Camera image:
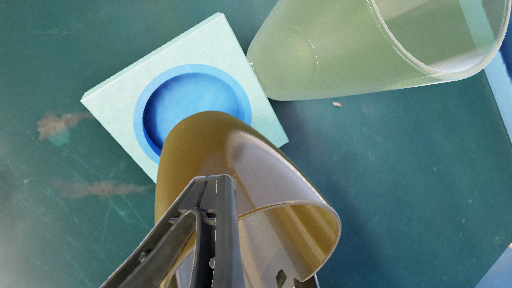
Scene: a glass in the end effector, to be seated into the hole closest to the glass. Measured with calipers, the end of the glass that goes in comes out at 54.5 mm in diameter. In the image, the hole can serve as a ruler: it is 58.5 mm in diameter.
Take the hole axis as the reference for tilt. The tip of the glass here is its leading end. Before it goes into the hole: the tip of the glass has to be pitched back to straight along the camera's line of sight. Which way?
Away from the lens
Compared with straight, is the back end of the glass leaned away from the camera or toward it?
Away from the camera
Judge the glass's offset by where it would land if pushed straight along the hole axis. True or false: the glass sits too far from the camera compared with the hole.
True
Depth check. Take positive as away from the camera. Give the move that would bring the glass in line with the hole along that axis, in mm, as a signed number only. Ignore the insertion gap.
-11
